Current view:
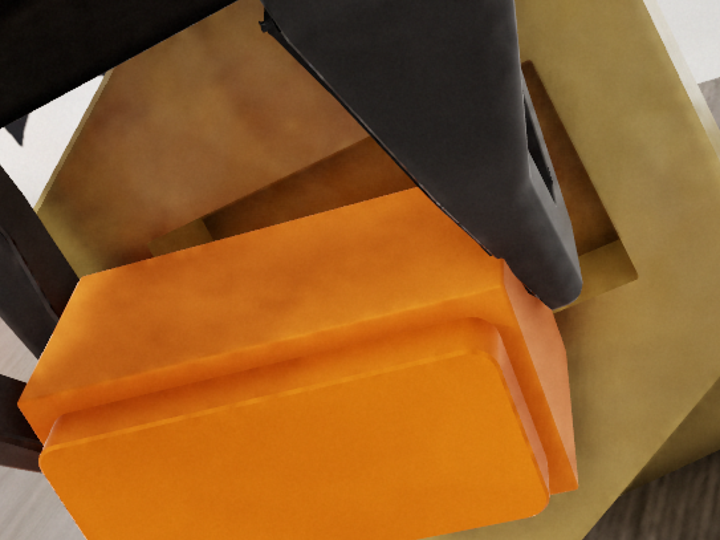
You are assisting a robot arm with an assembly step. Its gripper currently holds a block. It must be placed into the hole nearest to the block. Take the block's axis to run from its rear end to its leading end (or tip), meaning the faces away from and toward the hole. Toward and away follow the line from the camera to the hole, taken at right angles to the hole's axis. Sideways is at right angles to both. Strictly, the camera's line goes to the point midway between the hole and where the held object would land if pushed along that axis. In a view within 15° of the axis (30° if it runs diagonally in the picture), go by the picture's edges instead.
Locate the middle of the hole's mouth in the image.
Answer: [383, 260]
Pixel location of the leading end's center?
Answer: [324, 313]
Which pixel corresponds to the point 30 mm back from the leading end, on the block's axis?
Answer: [296, 456]
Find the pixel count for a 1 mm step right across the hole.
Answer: 6.6
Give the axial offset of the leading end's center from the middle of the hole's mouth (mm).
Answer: 6.7 mm
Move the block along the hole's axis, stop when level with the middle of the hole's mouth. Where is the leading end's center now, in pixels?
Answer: [334, 296]
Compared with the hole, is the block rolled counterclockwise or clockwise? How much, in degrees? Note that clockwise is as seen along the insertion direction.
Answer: Clockwise, 10°
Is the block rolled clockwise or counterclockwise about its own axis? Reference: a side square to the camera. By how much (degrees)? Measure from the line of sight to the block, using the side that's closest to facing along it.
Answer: Counterclockwise, 30°
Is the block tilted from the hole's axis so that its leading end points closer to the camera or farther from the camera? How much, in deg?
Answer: Closer, 9°
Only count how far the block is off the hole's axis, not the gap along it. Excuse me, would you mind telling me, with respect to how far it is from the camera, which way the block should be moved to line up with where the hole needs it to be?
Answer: Nearer the camera
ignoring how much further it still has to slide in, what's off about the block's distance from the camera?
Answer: it's too far
